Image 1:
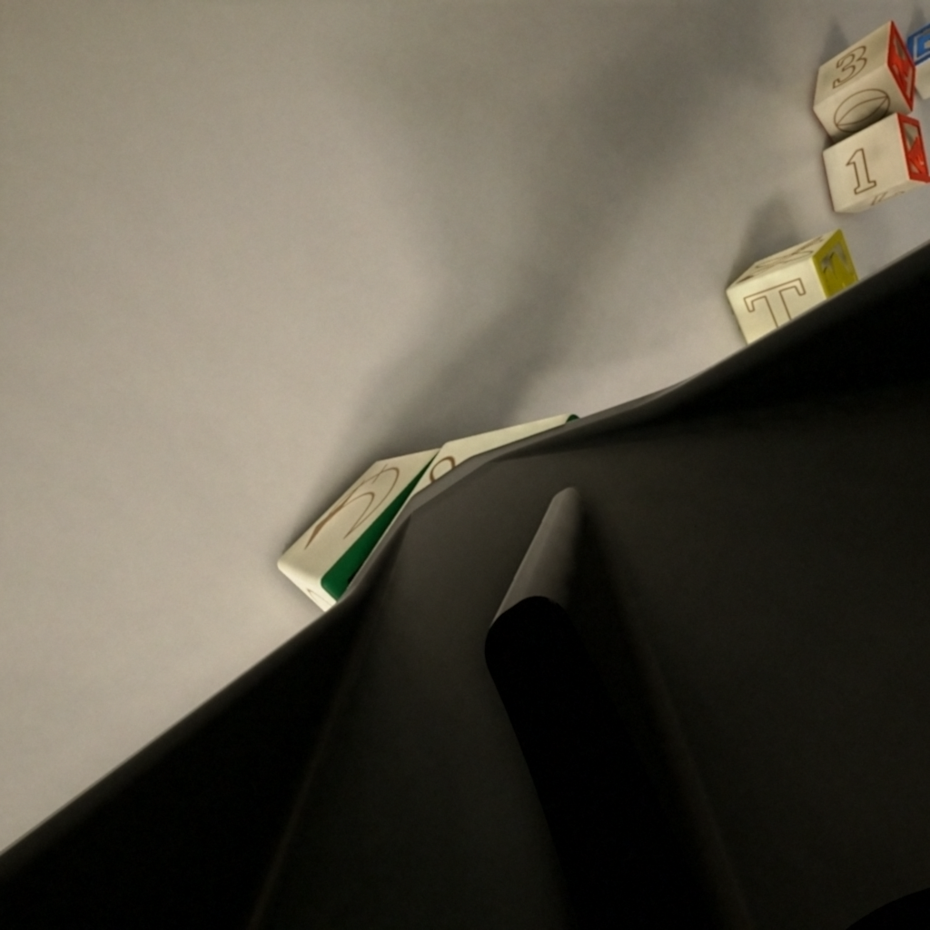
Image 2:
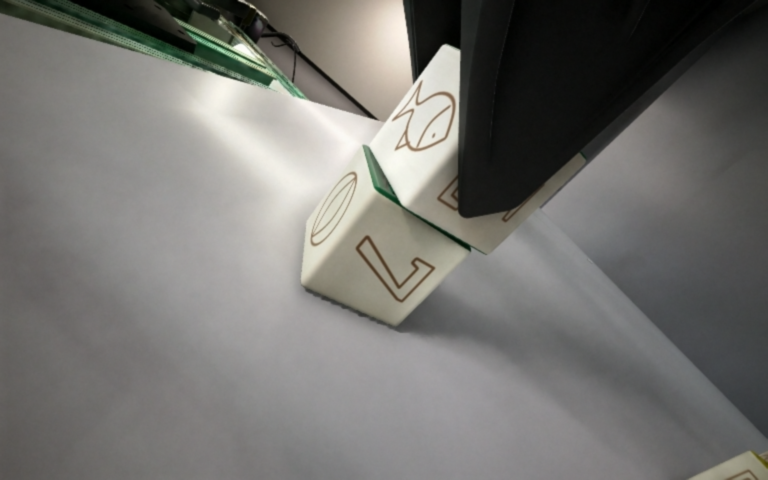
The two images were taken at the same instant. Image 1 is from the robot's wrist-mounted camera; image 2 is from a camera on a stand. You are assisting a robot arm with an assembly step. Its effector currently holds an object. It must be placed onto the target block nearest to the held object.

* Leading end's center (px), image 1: [462, 565]
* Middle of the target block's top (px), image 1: [445, 572]
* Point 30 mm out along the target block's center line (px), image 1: [580, 601]
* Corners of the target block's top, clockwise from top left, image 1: [445, 443], [545, 564], [446, 708], [314, 583]
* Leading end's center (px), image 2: [425, 200]
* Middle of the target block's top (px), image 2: [415, 192]
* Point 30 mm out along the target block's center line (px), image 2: [502, 90]
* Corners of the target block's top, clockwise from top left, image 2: [362, 140], [440, 196], [475, 252], [375, 187]
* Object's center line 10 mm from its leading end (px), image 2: [452, 169]
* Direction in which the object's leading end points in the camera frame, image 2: [-0.61, 0.71, 0.37]
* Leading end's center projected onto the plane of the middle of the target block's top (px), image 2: [424, 201]
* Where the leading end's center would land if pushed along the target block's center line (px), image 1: [462, 565]

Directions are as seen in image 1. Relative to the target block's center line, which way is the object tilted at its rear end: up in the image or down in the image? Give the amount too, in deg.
0°

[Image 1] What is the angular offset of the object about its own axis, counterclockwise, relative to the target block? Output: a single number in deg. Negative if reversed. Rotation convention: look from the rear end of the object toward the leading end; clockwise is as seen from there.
9

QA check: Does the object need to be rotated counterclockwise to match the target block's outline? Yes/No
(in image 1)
No

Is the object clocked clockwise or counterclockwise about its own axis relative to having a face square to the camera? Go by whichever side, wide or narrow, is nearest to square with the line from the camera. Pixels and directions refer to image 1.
Clockwise

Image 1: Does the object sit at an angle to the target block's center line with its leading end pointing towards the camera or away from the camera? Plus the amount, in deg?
0°

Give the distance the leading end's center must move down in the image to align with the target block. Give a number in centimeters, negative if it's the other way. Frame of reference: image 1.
0.2

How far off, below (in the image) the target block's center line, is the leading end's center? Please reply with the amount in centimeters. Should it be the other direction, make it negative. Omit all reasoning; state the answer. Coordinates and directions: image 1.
-0.2

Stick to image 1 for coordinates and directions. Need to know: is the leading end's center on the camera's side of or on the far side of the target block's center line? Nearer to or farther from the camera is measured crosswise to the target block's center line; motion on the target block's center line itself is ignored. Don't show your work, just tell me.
Far side

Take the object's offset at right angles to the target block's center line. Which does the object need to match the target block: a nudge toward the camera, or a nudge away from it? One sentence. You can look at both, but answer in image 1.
It needs a nudge toward the camera.
